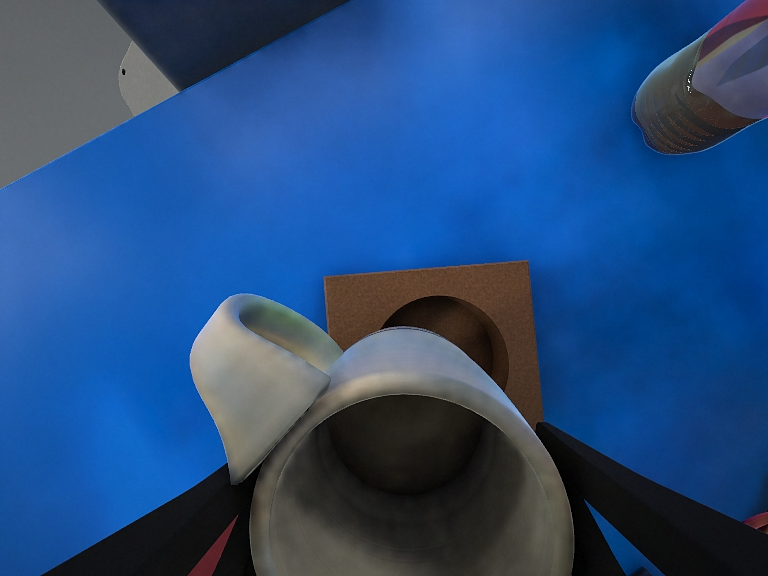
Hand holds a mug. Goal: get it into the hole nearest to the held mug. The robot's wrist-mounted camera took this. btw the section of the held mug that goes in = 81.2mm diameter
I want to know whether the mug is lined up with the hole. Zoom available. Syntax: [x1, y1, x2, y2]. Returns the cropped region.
[180, 116, 640, 576]
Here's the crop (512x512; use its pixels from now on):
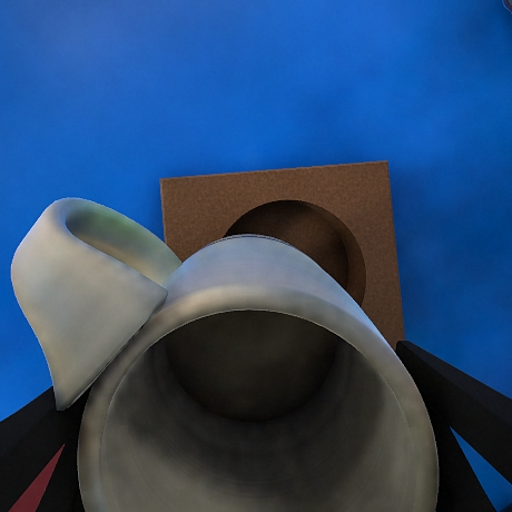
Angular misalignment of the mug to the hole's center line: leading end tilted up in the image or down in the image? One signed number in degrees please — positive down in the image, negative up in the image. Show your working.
Leading end at [249, 320]
50 mm back along its center line: [253, 365]
If it were straight, that would be at [265, 365]
The difference has a component of 0.4 px up in the image
At about 3.04 px/mm, that's 0.4 / 3.04 = 0.1 mm
Its tail end leans asin(0.1 / 50) = 0° that way
So: 0
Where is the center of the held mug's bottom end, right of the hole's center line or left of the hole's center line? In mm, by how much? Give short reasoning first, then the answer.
Leading end at [249, 320], hole at [289, 277]
Gap along the axis ≈ 22.6 mm
Pushed straight in, it lands at [244, 307]
Its miss has a component of 45.2 px left
Scale that way ≈ 1.89 px/mm
Offset = 45.2 / 1.89 = 23.9 mm
So: 23.9 mm left
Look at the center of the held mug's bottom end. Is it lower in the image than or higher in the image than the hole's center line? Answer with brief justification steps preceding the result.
Leading end at [249, 320], hole at [289, 277]
Gap along the axis ≈ 22.6 mm
Pushed straight in, it lands at [244, 307]
Its miss has a component of 29.3 px down in the image
Scale that way ≈ 1.92 px/mm
Offset = 29.3 / 1.92 = 15.3 mm
So: Lower
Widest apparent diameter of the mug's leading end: 176 px
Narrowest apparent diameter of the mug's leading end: 171 px
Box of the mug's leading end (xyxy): [163, 234, 336, 408]
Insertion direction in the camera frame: [-0.05, 0.04, 1.00]
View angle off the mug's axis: 16 degrees
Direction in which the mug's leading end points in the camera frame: [0.03, 0.04, 1.00]
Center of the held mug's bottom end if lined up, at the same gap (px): [299, 286]
